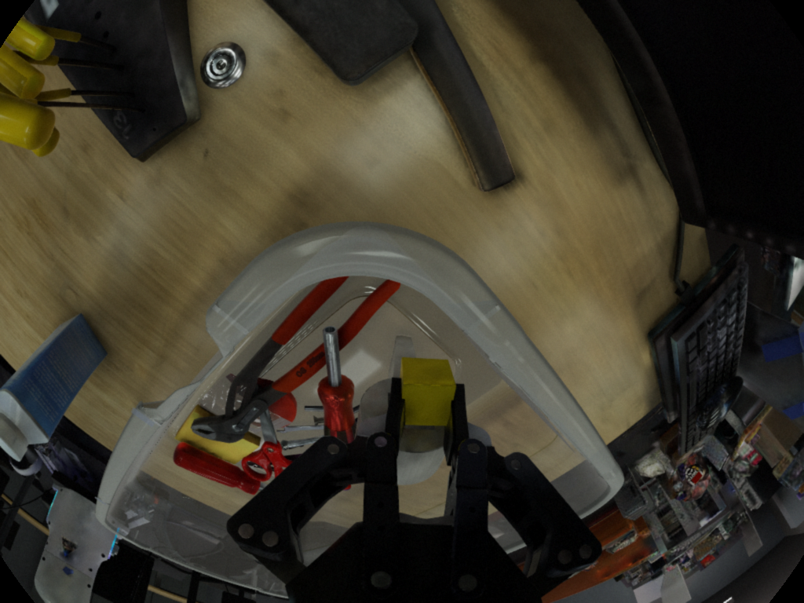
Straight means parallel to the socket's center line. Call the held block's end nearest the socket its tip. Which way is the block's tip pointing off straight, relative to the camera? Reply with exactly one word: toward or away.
toward
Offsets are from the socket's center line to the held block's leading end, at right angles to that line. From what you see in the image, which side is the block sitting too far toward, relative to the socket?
The right
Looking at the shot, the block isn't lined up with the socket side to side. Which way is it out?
Right
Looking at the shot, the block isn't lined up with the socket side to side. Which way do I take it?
Left
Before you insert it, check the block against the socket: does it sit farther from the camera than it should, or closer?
Closer
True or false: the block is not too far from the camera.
True
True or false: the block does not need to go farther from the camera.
False
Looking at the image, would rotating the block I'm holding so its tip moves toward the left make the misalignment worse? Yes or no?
No
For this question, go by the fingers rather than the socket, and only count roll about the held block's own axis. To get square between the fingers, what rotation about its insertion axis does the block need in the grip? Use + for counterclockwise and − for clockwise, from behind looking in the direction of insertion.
-4.9°
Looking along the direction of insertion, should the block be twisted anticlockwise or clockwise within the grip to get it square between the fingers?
clockwise
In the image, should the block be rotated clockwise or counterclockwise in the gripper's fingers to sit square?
clockwise
